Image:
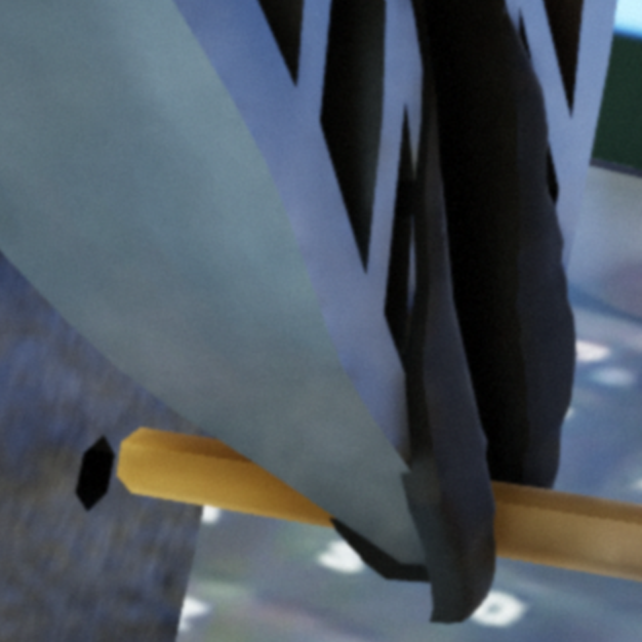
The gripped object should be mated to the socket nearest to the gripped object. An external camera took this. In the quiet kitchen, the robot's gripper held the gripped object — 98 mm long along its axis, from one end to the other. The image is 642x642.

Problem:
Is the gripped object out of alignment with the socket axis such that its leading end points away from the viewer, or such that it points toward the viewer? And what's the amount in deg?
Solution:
Away, 11 degrees
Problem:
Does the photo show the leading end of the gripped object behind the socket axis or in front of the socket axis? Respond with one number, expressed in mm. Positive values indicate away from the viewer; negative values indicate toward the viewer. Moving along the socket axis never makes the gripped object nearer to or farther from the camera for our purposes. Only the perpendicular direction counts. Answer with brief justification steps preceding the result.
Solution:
Leading end at (136, 460), socket at (95, 473)
Gap along the axis ≈ 3.5 mm
Pushed straight in, it lands at (94, 449)
Its miss has a component of 7.0 px toward the viewer
Scale that way ≈ 5.96 px/mm
Offset = 7.0 / 5.96 = 1.2 mm
Answer: -1.2
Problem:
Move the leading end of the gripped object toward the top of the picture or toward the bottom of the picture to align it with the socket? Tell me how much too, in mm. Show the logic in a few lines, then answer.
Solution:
Leading end at (136, 460), socket at (95, 473)
Gap along the axis ≈ 3.5 mm
Pushed straight in, it lands at (94, 449)
Its miss has a component of 22.8 px toward the top of the picture
Scale that way ≈ 13.63 px/mm
Offset = 22.8 / 13.63 = 1.7 mm
Answer: Down, 1.7 mm
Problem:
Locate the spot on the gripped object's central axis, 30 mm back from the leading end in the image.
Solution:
(507, 520)
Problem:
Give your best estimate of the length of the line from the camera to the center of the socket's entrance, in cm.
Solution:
17.9 cm
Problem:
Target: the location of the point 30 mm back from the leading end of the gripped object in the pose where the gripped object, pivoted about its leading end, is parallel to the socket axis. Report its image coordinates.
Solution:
(533, 559)
